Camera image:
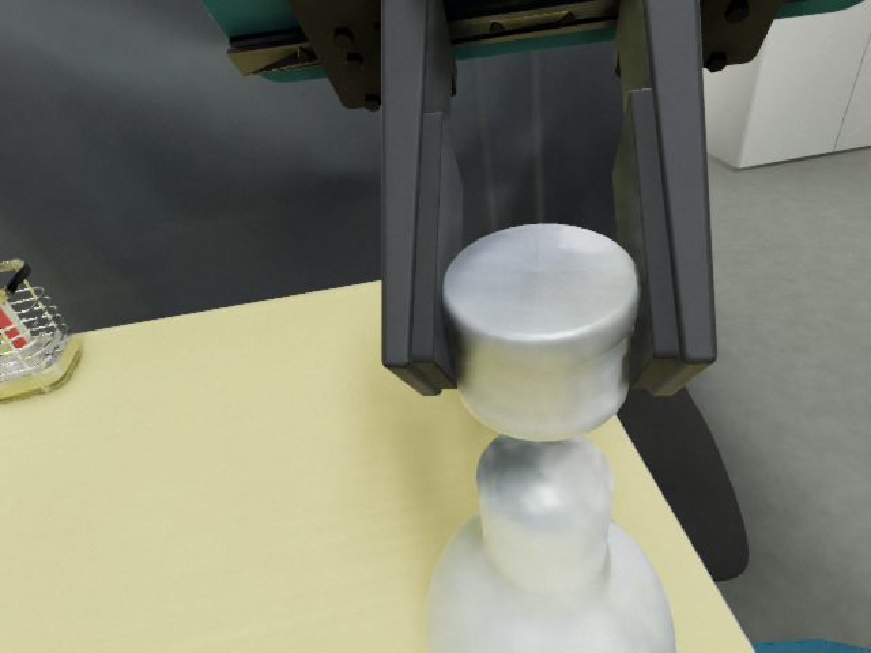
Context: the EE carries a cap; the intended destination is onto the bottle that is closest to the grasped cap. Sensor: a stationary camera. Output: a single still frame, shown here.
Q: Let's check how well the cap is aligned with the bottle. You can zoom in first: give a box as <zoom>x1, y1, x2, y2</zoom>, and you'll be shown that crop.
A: <zoom>330, 130, 800, 600</zoom>
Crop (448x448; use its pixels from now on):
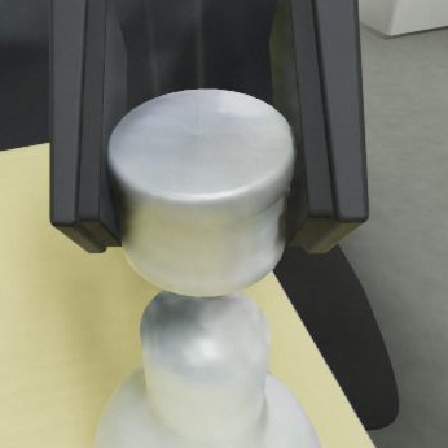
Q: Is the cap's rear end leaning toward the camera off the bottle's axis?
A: yes
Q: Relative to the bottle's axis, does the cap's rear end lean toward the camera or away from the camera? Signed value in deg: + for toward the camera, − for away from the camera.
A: 5
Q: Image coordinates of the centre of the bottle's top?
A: (203, 327)
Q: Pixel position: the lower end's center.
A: (200, 235)
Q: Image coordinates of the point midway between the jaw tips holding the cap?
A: (200, 234)
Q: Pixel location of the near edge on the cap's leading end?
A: (201, 301)
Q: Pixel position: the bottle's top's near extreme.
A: (204, 385)
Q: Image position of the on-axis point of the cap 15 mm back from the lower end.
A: (198, 171)
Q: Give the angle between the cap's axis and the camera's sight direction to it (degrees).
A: 43°
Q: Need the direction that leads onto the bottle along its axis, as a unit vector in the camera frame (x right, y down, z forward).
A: [0.13, 0.80, 0.58]
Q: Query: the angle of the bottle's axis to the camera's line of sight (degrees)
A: 38°
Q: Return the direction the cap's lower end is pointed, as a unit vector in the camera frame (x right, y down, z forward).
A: [0.15, 0.75, 0.64]
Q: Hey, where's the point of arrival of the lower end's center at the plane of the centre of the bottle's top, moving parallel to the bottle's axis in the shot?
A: (201, 326)
